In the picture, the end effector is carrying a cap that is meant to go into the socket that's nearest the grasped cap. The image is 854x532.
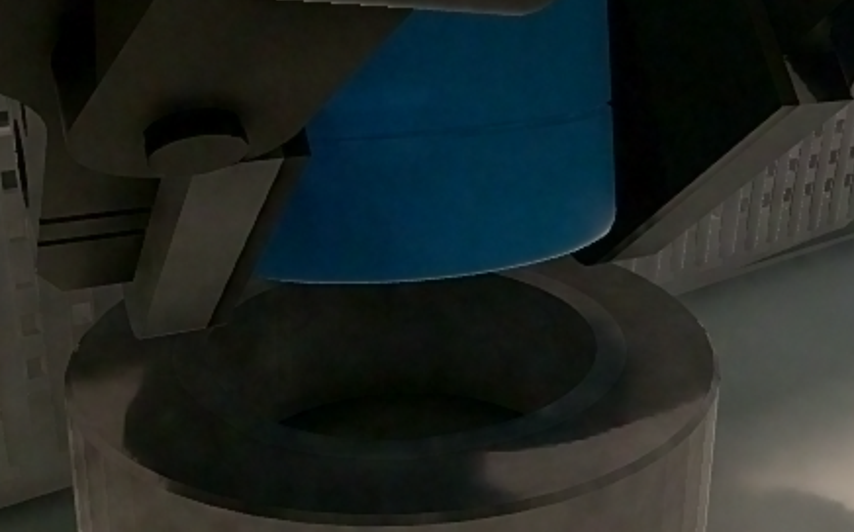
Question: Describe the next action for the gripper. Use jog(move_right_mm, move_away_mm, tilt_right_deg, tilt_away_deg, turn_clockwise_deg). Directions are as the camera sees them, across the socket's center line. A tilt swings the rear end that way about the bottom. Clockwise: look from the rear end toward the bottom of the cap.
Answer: jog(-1.8, 3.0, 5, -11, 0)
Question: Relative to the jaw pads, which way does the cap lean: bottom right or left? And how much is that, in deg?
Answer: 1.1° right
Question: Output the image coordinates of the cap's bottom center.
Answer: (426, 244)
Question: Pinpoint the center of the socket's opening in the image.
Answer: (405, 339)
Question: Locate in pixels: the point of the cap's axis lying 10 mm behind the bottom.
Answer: (415, 127)
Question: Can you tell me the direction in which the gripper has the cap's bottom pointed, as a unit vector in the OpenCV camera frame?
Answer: [0.06, 0.98, 0.17]
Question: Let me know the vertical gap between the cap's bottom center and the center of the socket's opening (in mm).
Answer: 10
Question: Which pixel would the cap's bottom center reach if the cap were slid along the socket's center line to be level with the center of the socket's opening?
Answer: (425, 354)
